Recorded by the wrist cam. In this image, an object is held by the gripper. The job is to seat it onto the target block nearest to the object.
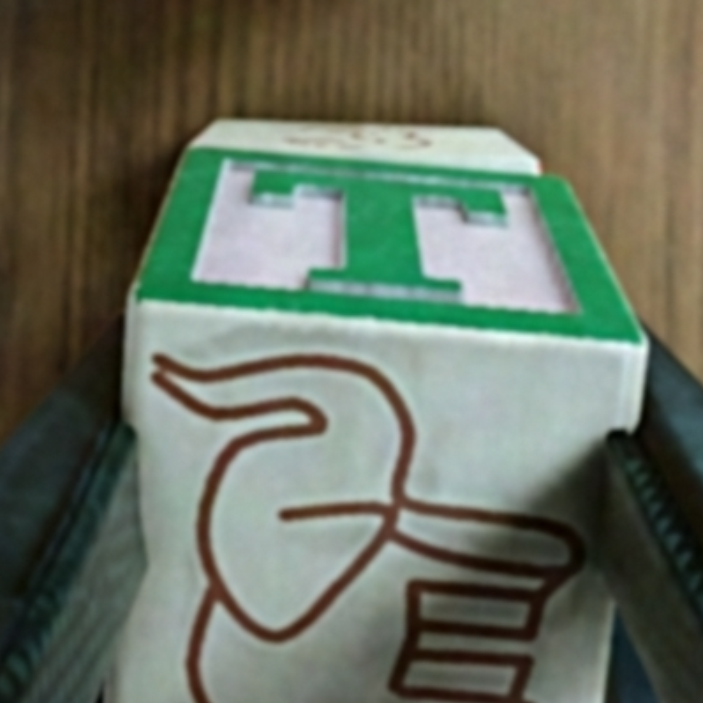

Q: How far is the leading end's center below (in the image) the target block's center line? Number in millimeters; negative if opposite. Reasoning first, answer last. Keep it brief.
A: Leading end at [359, 339], target block at [356, 334]
Gap along the axis ≈ 5.4 mm
Pushed straight on, it lands at [358, 324]
Its miss has a component of 10.3 px toward the top of the picture
Scale that way ≈ 12.24 px/mm
Offset = 10.3 / 12.24 = 0.8 mm
Answer: -0.8
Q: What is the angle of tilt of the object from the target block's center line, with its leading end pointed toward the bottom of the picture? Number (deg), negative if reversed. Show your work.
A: Leading end at [359, 339]
20 mm back along its center line: [362, 475]
If it were straight, that would be at [364, 414]
The difference has a component of 62.7 px toward the bottom of the picture
At about 15.79 px/mm, that's 62.7 / 15.79 = 4.0 mm
Its tail end leans asin(4.0 / 20) = 12° that way, so its leading end points toward the top of the picture
Answer: -12
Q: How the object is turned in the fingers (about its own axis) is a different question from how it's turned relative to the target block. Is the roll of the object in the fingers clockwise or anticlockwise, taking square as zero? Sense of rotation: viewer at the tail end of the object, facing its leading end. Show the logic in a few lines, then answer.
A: Across its leading end, its midline runs from [173, 323] to [546, 356]
Square in the fingers, that would run from [173, 342] to [547, 337]
So it's rolled about 6° clockwise
Answer: clockwise
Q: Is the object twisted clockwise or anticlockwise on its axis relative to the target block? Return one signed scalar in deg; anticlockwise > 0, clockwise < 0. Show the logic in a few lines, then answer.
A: Across its leading end, its midline runs from [173, 323] to [546, 356]
Matched to the target block, that would run from [172, 332] to [547, 347]
So it's rolled about 3° clockwise
Answer: -3
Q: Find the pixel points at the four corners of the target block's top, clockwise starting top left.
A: [179, 147], [545, 160], [536, 525], [167, 509]
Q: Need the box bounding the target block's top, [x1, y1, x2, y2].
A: [167, 147, 545, 525]
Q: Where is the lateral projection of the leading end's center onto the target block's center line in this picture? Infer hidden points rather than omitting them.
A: [357, 350]
